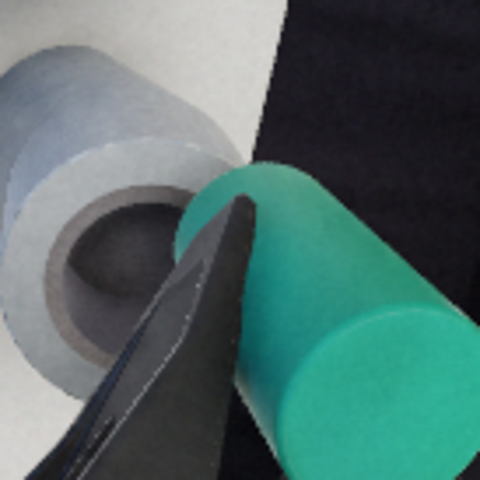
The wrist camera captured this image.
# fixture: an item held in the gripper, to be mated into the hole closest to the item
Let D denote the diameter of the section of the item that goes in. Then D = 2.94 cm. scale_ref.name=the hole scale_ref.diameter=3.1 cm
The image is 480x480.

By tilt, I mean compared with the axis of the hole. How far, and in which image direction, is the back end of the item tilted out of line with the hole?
4.4° to the right
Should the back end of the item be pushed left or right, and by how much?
Left, 4.4°
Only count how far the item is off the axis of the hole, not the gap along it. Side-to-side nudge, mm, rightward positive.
-20 mm
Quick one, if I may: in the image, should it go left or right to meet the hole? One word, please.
left
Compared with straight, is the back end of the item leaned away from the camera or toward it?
Away from the camera
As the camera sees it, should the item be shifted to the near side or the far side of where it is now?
the far side
